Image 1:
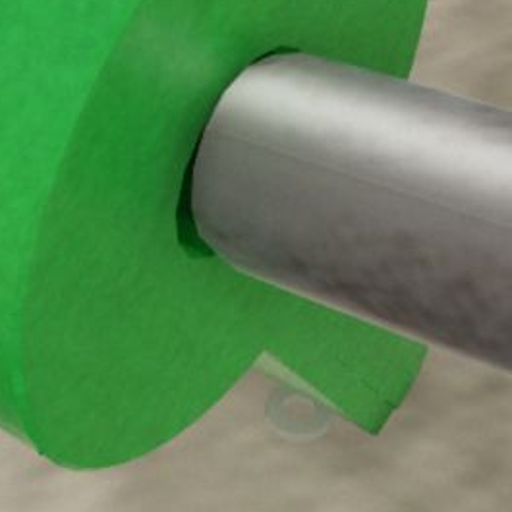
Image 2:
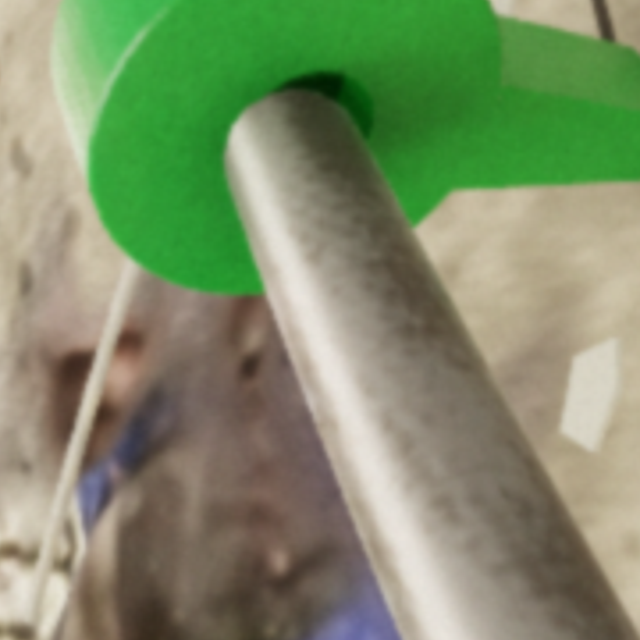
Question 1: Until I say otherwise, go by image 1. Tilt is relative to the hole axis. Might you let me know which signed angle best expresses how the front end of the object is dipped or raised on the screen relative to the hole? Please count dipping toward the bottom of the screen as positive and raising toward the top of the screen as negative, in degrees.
+6°
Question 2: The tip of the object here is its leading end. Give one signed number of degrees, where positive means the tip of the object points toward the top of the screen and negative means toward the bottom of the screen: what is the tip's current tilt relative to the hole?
-6
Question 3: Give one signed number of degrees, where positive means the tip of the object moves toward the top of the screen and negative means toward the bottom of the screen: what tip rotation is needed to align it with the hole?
6
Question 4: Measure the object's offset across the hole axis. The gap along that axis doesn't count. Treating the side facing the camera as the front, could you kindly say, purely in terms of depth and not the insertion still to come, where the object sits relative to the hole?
In front of it
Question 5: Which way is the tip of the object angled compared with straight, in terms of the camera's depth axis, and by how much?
Away from the camera, 7°
